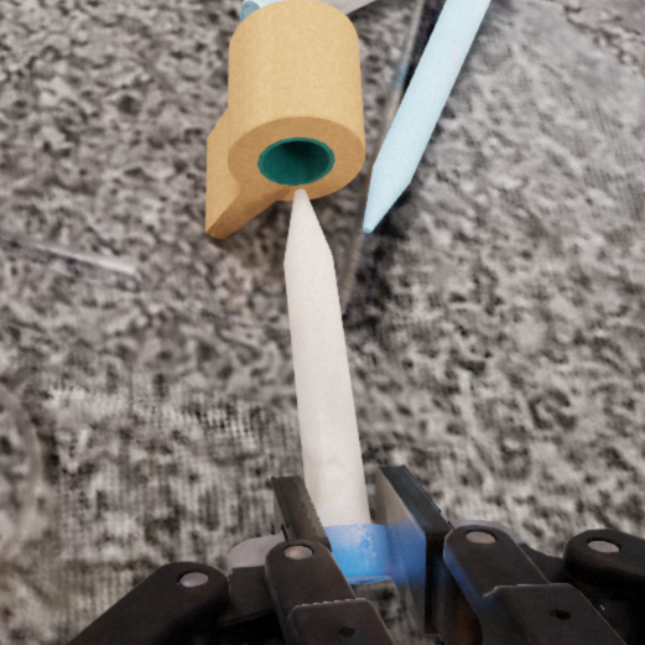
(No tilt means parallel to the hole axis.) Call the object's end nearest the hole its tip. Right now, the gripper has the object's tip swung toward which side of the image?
Left

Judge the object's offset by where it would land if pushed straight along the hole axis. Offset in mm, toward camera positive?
-8.4 mm

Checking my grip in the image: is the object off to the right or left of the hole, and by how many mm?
Right, 0.9 mm

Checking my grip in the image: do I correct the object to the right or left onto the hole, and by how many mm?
Left, 0.9 mm

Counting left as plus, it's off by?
-0.9 mm
